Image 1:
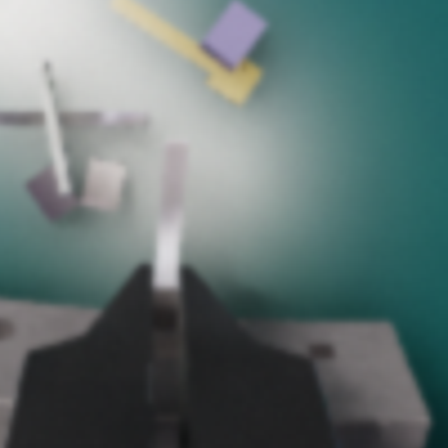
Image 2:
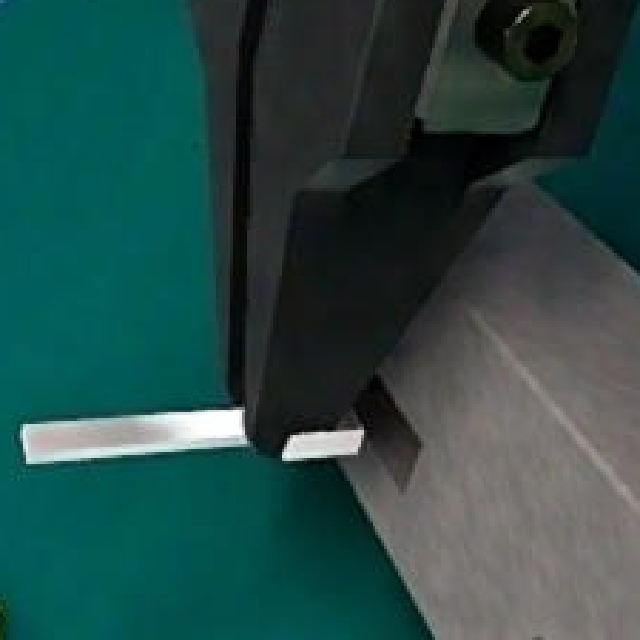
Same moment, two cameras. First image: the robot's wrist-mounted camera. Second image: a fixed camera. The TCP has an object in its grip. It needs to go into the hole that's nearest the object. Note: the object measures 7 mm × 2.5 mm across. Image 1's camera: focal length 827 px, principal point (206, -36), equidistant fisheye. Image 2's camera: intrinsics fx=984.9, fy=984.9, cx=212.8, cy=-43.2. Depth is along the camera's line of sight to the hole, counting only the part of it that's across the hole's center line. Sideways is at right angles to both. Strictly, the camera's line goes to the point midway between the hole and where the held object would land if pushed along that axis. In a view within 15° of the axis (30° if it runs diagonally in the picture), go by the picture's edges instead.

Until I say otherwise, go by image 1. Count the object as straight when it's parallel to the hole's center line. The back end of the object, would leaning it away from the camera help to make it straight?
No
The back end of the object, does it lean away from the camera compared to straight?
Yes
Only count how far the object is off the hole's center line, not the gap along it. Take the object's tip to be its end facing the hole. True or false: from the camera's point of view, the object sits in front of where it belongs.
True
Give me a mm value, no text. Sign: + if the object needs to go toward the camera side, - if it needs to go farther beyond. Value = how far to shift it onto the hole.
-2
